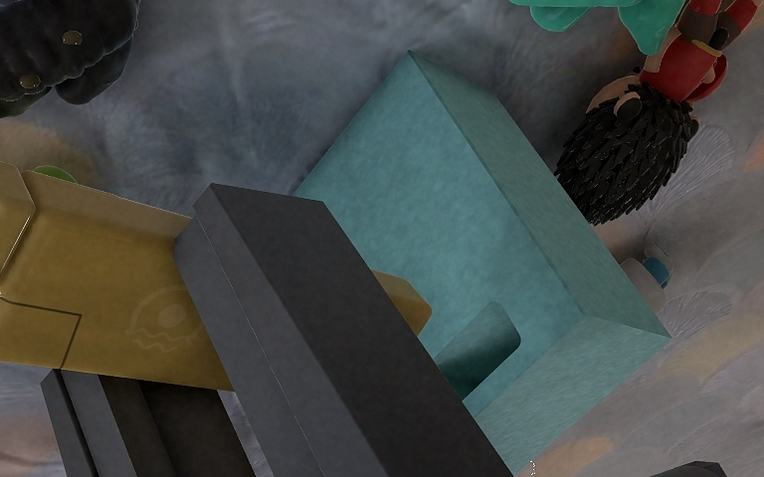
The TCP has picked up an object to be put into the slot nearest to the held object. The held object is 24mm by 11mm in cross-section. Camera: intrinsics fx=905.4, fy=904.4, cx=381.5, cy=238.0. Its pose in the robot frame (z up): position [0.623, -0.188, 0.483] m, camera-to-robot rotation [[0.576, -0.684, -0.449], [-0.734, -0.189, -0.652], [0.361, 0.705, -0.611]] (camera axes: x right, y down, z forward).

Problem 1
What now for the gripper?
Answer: Twist the object 12.5° clockwise, as seen from its back end. Then push it straight in.
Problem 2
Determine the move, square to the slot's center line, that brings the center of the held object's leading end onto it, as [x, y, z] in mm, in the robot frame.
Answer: [0.1, 0.0, -0.4]
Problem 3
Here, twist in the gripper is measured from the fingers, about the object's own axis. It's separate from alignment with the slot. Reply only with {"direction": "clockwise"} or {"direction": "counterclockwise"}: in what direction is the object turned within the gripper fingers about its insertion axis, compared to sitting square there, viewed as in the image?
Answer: {"direction": "counterclockwise"}
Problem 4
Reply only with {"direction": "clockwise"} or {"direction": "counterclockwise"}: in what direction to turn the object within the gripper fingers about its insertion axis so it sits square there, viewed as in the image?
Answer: {"direction": "clockwise"}
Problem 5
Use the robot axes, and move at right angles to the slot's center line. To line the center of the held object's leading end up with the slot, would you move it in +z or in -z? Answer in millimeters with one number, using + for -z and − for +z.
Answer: 0
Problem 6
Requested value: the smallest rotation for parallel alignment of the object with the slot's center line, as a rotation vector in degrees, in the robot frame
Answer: [-1, 0, 2]
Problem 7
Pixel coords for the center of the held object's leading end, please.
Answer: (388, 344)
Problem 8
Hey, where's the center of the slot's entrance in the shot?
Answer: (469, 358)
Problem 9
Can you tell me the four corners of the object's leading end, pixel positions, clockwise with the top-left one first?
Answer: (407, 276), (439, 311), (369, 413), (341, 375)
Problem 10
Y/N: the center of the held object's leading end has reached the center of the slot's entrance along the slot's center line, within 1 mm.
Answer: No
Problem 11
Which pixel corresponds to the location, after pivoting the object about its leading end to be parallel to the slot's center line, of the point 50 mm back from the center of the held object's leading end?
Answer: (150, 299)
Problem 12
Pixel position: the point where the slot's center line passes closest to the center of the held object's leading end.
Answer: (387, 342)
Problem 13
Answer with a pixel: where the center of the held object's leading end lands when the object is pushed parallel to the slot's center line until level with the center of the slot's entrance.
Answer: (469, 360)
